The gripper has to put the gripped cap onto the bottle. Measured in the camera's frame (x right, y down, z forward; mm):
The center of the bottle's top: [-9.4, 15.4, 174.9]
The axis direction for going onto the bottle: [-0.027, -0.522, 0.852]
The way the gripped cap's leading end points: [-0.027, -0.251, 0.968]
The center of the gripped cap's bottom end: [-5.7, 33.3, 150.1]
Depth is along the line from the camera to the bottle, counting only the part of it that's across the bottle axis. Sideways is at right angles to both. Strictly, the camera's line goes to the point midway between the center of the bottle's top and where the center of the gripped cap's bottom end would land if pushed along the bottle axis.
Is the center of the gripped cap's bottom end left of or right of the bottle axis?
Right

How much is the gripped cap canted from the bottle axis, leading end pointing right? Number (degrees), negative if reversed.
1

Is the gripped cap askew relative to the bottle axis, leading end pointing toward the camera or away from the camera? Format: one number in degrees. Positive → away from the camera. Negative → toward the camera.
17

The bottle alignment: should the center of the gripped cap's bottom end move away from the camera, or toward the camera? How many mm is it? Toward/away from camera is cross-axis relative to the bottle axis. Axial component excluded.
2 mm toward
